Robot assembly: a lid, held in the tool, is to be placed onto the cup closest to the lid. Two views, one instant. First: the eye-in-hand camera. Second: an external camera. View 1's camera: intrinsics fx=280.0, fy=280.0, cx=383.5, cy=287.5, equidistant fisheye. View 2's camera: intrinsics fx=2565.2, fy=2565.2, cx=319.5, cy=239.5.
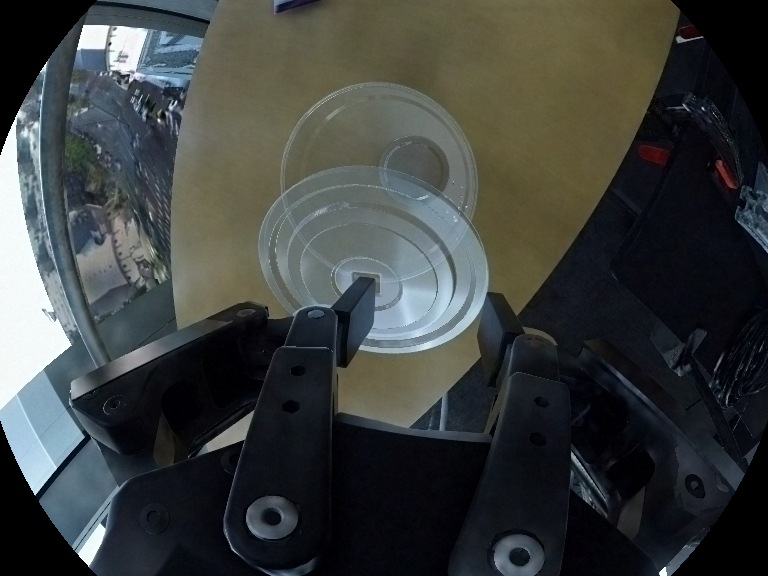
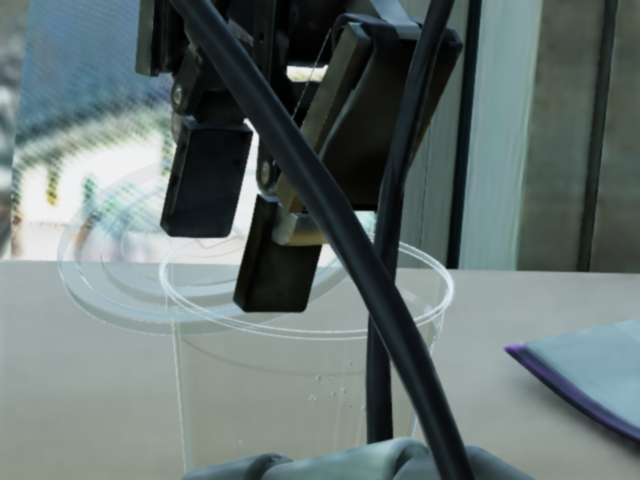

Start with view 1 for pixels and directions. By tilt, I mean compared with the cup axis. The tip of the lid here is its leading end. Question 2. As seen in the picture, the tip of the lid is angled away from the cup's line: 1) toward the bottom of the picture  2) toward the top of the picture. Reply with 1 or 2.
2
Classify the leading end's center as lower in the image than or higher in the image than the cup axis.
Lower
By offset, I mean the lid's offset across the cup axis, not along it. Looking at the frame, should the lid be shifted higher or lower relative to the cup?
Higher
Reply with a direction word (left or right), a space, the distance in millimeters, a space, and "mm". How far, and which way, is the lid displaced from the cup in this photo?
right 5.5 mm
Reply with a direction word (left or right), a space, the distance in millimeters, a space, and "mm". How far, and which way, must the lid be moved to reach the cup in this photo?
left 5.5 mm
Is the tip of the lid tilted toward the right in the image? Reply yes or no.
no
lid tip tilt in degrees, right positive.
-5
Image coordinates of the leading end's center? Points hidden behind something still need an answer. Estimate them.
(368, 278)
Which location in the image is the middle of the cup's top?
(368, 186)
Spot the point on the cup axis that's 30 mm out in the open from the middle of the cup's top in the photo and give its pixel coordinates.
(340, 196)
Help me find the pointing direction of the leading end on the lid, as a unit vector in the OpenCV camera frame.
[0.18, -0.68, 0.71]
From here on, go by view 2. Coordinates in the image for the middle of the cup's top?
(306, 275)
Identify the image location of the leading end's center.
(217, 243)
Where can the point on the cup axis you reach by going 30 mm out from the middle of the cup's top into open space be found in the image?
(312, 187)
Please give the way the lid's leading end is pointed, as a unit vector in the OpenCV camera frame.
[0.14, 0.83, 0.54]
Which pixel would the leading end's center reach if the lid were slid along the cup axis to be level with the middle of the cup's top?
(214, 296)
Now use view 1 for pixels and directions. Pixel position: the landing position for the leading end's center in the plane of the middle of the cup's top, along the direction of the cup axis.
(380, 262)
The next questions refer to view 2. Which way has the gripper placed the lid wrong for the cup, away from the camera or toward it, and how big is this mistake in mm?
Toward the camera, 22.7 mm.
